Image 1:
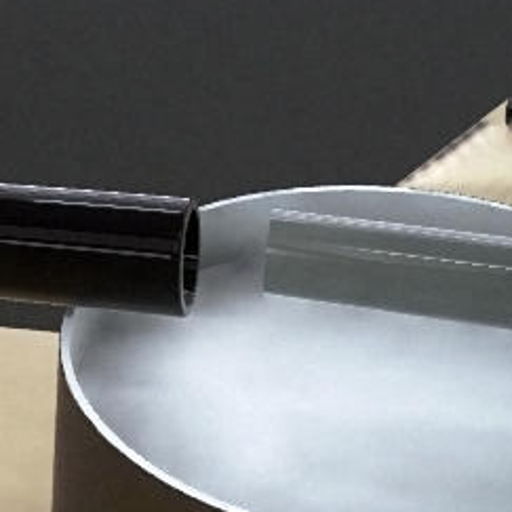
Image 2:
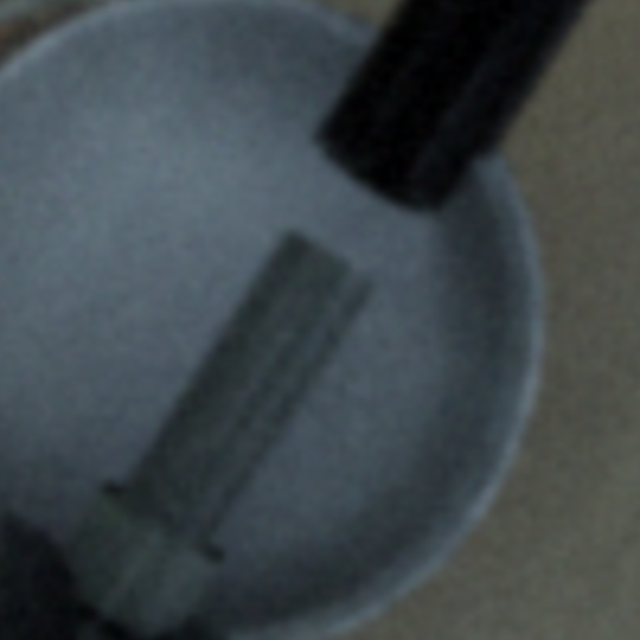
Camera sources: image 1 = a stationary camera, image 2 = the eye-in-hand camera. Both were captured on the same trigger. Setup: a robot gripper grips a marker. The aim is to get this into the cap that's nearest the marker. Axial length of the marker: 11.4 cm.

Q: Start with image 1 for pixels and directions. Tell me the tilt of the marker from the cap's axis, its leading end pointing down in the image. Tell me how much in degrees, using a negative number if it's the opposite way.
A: -3

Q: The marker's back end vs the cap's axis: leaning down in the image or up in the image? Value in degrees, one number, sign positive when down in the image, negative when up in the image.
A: 3

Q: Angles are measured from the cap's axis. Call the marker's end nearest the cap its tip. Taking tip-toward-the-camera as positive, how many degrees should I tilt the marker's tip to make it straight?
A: -3 degrees

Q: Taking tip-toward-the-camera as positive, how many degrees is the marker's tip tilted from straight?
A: 3 degrees
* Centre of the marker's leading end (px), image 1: (268, 250)
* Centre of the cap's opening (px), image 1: (190, 257)
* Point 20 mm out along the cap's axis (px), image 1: (400, 277)
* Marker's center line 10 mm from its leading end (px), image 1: (375, 264)
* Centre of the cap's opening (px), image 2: (373, 179)
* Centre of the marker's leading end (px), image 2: (332, 256)
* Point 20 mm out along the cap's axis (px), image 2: (248, 375)
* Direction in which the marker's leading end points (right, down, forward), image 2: [0.54, -0.84, 0.02]
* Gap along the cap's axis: 0.77 cm
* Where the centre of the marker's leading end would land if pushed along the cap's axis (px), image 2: (380, 180)
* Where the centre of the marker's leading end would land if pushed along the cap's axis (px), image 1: (190, 243)
